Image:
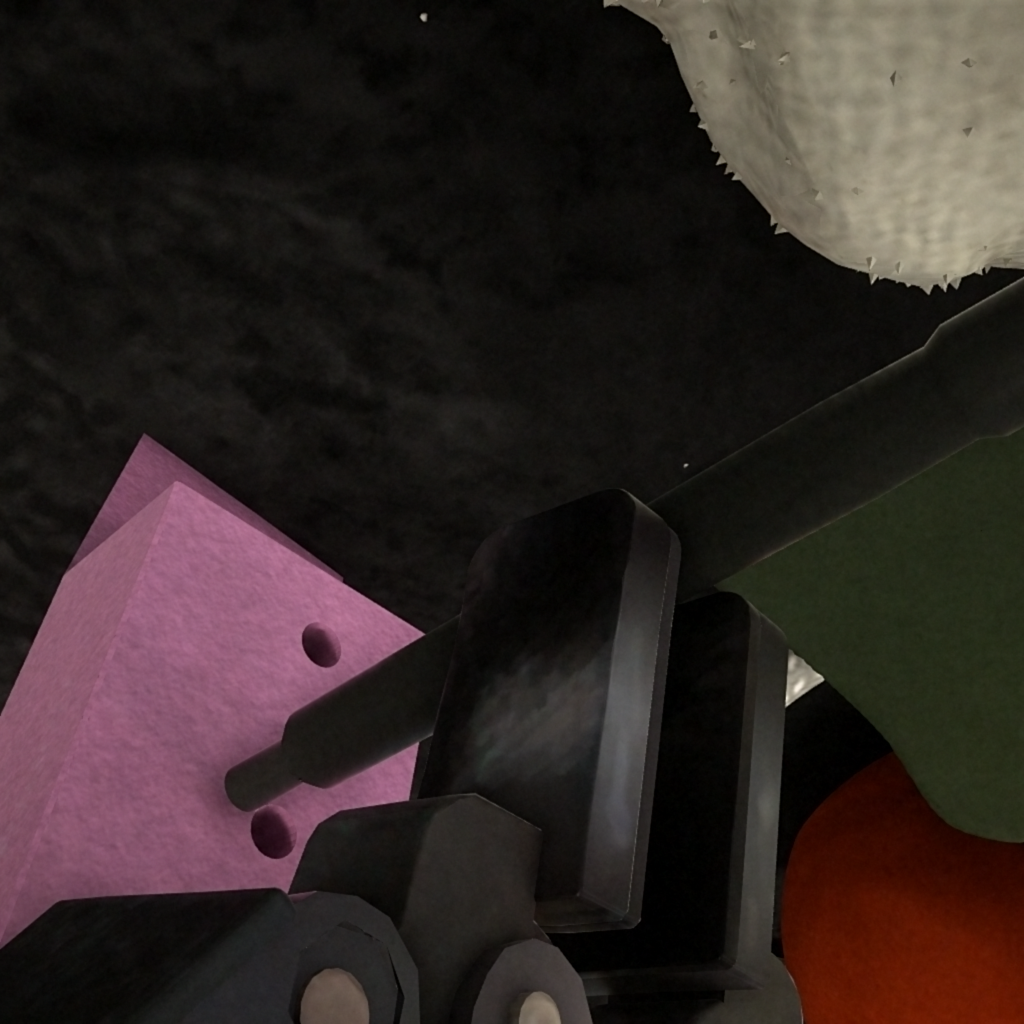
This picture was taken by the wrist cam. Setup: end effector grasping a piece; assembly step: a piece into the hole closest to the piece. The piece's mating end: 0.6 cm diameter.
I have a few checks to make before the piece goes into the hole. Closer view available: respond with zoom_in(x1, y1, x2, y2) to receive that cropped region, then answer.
zoom_in(90, 600, 450, 960)
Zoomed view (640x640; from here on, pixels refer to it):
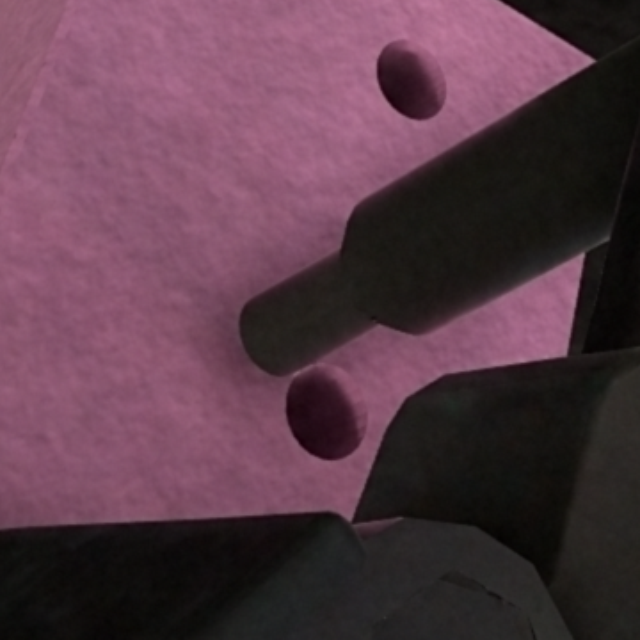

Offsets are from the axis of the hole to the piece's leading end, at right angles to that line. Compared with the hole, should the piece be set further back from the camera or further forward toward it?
Further back

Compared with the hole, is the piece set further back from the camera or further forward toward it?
Further forward

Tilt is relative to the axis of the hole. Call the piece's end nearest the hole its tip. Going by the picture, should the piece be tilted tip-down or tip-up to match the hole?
tip-up

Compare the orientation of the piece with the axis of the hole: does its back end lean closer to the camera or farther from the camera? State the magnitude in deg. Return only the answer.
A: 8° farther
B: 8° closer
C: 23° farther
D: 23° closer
A

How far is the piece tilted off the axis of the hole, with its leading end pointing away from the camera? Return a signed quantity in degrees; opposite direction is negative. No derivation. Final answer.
-8

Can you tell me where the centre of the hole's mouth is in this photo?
(327, 411)

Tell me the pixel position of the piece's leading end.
(273, 334)

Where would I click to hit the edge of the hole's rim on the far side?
(362, 393)

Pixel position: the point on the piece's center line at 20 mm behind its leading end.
(474, 222)

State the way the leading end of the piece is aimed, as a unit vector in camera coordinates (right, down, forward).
[-0.75, 0.47, 0.46]

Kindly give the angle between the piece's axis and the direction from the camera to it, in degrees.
45

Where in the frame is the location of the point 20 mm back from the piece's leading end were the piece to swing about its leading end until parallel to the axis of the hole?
(449, 244)

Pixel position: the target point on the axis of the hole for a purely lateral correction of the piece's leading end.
(372, 390)

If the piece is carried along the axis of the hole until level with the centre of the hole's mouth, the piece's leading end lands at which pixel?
(229, 357)

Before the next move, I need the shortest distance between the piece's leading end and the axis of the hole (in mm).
8.6
